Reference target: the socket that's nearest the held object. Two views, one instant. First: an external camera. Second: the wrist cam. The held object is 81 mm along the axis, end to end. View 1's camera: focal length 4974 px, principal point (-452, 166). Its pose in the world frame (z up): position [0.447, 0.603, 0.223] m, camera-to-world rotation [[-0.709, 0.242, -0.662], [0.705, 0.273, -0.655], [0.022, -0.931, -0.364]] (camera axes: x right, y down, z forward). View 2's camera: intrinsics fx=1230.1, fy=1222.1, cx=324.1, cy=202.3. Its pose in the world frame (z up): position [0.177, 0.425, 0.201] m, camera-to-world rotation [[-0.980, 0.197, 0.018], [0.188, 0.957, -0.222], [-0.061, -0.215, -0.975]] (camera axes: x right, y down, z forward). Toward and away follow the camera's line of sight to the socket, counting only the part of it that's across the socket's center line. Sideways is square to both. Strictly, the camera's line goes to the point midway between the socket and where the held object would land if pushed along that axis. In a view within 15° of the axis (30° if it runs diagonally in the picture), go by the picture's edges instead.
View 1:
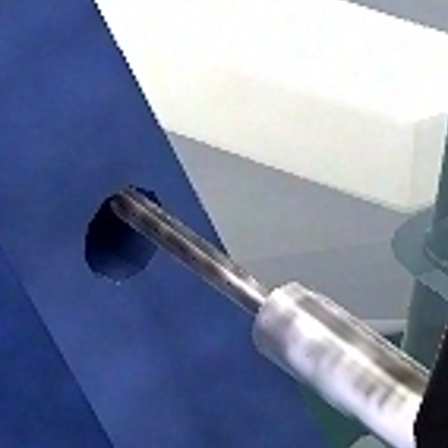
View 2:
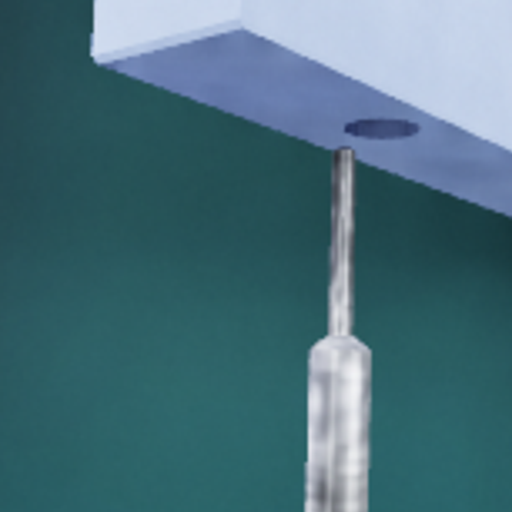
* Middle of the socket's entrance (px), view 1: (124, 235)
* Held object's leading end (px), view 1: (119, 198)
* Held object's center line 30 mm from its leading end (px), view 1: (384, 391)
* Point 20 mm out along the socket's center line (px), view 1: (302, 326)
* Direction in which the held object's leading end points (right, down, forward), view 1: [-0.52, -0.44, 0.73]
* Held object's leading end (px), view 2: (344, 147)
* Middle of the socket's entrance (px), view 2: (382, 129)
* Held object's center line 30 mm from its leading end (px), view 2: (337, 467)
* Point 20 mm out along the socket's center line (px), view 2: (380, 330)
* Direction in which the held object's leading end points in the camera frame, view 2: [0.02, -1.00, 0.08]
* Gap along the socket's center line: 3.2 mm
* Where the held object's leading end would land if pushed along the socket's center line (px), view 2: (345, 115)
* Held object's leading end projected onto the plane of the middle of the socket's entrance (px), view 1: (92, 184)
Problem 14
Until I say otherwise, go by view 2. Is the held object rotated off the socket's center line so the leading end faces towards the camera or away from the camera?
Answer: Towards
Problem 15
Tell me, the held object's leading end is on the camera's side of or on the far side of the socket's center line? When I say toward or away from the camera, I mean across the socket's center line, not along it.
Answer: Camera's side
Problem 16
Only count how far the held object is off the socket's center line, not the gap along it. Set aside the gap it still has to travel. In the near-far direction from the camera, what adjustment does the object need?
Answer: Move it farther from the camera.
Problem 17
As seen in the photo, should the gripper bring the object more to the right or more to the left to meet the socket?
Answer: It should bring it more to the right.
